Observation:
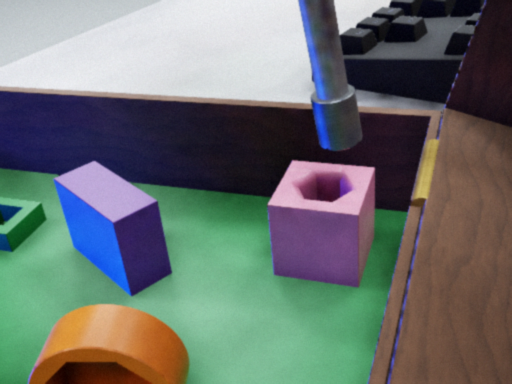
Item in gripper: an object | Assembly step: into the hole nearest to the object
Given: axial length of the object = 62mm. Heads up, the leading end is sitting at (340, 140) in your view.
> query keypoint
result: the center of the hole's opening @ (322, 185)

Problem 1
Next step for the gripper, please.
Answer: Tilt the object's top 8° right, pivoting on its leading end. Shift the object 5 mm left and 7 mm away from the camera. Then slide it straight in.
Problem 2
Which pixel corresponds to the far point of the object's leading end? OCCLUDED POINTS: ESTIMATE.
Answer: (340, 130)
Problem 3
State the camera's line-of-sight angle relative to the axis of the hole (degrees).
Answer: 58°
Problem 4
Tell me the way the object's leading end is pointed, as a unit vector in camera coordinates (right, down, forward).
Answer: [0.23, 0.83, 0.52]
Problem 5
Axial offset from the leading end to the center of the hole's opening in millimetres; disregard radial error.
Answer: 18 mm
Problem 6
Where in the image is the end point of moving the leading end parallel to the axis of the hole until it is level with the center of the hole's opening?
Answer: (342, 198)
